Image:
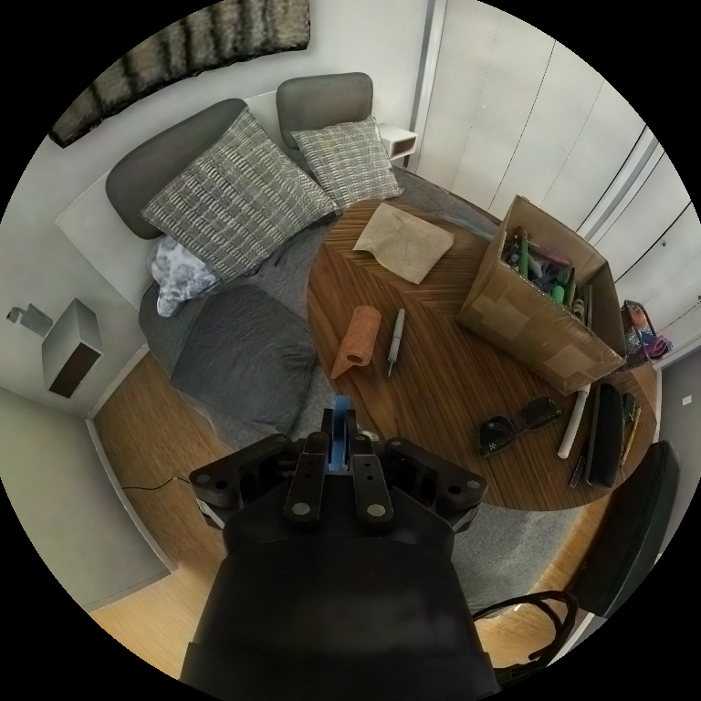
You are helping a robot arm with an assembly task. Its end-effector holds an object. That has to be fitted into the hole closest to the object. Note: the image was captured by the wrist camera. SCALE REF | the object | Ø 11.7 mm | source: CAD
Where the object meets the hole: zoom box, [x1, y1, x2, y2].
[250, 310, 410, 470]
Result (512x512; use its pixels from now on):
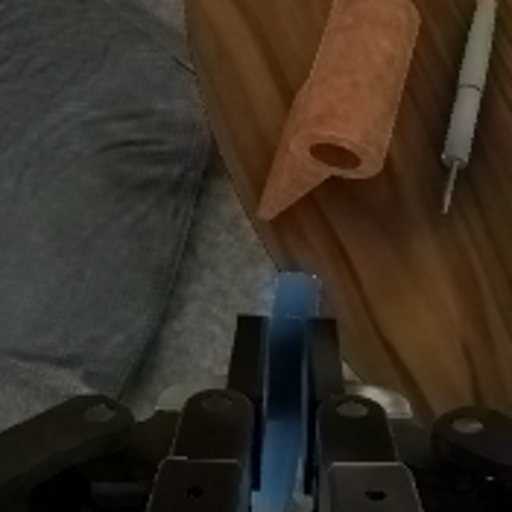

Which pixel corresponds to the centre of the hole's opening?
[335, 156]

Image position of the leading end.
[298, 277]

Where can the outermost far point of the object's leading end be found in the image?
[297, 282]

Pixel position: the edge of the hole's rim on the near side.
[338, 145]

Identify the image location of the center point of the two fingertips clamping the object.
[286, 357]

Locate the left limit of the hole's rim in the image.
[308, 148]

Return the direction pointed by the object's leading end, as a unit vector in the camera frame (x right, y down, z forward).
[0.11, -0.92, 0.38]

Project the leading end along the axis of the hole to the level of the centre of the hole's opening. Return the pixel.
[334, 156]

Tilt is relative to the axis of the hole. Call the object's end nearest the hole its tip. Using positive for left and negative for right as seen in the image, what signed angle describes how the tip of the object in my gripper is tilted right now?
9°

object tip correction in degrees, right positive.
9

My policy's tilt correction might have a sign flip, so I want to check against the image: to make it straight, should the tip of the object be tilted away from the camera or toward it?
The tip should be tilted away from the camera.

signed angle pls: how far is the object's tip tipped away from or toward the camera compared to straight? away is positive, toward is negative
-3°

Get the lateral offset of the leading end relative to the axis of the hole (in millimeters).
0
